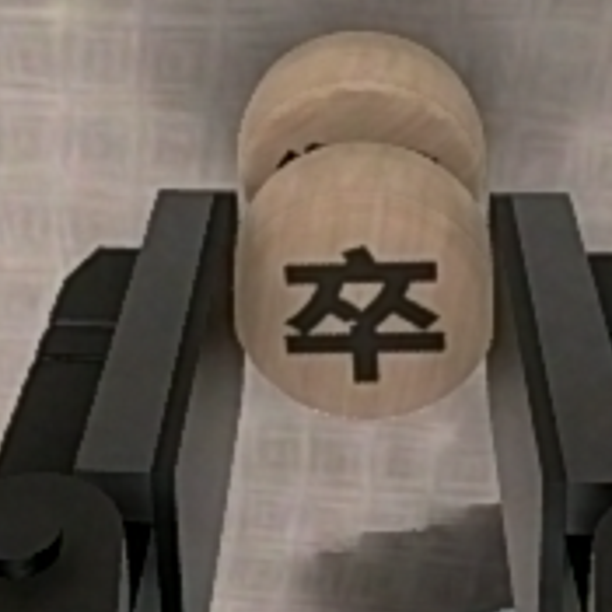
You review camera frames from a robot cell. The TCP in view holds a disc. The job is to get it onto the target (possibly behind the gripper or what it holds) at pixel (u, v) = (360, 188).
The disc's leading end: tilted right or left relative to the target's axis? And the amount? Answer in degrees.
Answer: Left, 0.2 deg

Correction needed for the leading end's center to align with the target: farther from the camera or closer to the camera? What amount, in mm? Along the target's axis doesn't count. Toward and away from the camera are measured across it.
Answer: Closer, 3.2 mm

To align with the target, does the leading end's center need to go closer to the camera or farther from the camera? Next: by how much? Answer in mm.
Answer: Closer, 3.2 mm

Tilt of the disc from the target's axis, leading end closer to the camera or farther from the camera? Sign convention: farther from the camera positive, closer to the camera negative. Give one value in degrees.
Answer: 8.6

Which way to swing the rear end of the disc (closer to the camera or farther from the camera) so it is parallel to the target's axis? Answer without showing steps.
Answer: Farther
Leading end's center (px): (364, 245)
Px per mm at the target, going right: 10.4
